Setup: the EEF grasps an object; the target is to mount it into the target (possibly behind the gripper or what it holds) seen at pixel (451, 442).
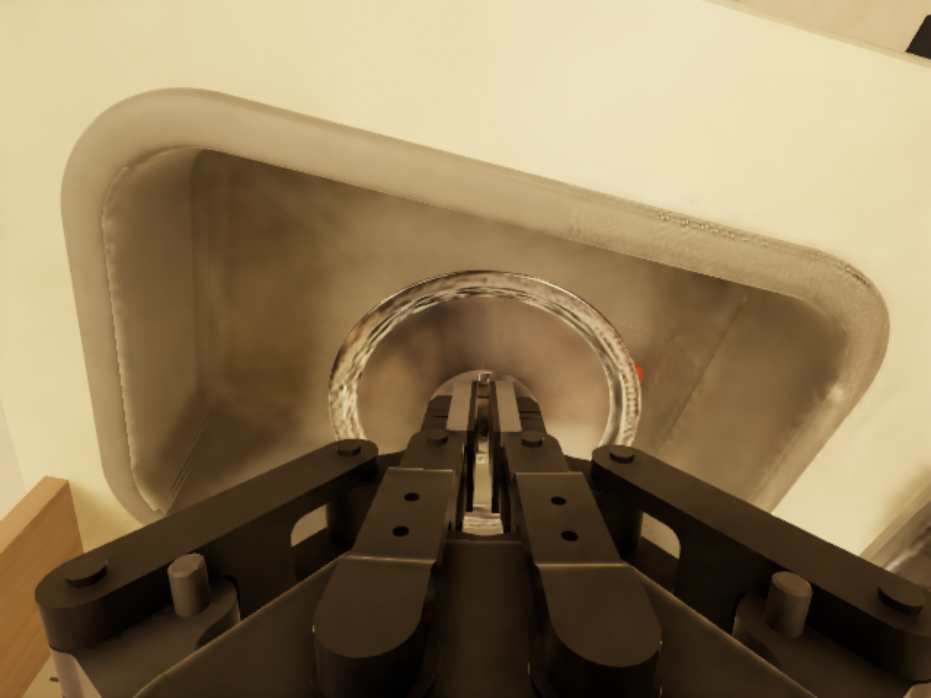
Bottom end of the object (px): [483, 411]
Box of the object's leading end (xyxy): [351, 289, 617, 508]
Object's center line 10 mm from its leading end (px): [483, 430]
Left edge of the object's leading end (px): [351, 404]
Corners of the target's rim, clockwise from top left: [80, 107], [898, 317], [659, 629], [132, 532]
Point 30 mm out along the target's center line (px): [446, 510]
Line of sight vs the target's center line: 41.5°
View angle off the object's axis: 35.2°
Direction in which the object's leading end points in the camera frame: [0.04, -0.48, 0.88]
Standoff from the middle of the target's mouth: 4.9 mm
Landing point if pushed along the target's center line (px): [483, 402]
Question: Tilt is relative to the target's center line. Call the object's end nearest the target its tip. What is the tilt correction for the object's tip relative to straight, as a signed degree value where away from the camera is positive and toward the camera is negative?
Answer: -2.8°
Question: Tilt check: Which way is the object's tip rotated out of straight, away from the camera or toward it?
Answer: The tip is rotated 2.8° away from the camera.
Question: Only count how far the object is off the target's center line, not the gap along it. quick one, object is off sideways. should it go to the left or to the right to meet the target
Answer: to the left
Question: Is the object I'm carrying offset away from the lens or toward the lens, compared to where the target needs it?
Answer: It's offset toward the lens.
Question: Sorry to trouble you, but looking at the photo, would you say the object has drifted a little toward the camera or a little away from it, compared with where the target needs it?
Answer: toward
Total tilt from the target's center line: 2.8°
